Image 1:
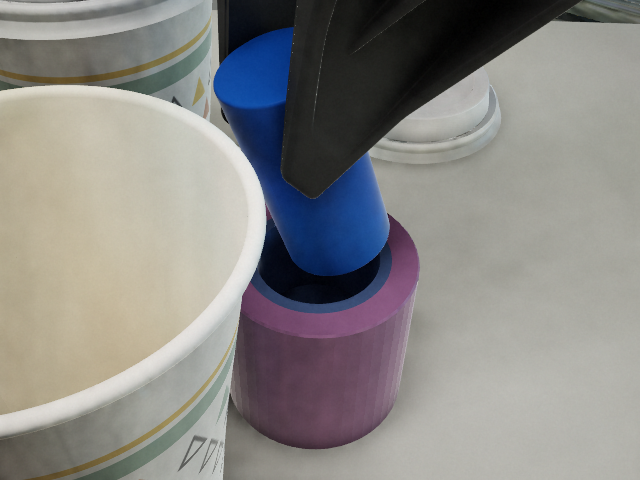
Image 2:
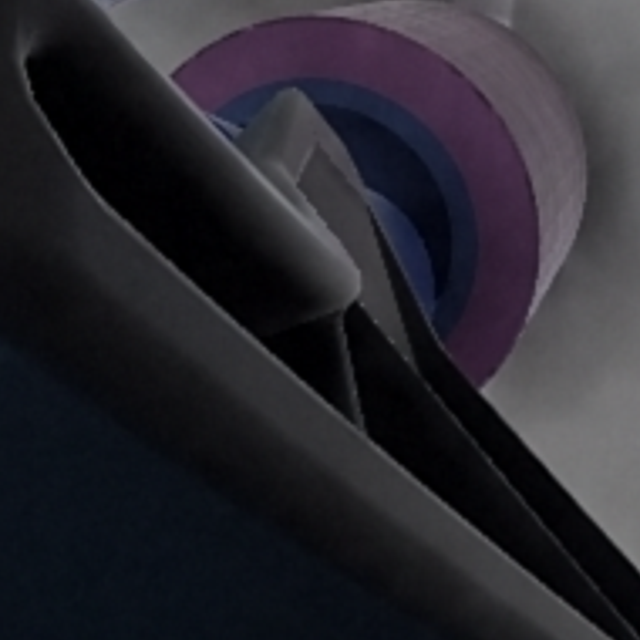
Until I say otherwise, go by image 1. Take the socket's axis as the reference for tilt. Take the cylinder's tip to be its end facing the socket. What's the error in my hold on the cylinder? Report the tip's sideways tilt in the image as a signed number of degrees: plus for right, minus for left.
16°
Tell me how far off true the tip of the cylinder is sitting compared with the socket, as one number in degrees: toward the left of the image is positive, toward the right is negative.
-16°
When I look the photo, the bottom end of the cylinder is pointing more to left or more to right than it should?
right
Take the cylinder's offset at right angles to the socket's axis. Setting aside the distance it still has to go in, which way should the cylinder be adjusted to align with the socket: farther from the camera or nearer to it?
Nearer
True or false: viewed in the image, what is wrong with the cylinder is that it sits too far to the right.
True
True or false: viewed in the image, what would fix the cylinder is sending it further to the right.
False
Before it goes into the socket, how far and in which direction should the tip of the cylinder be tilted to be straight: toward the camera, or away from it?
5° toward the camera
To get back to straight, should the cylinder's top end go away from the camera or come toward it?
Away
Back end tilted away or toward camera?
toward
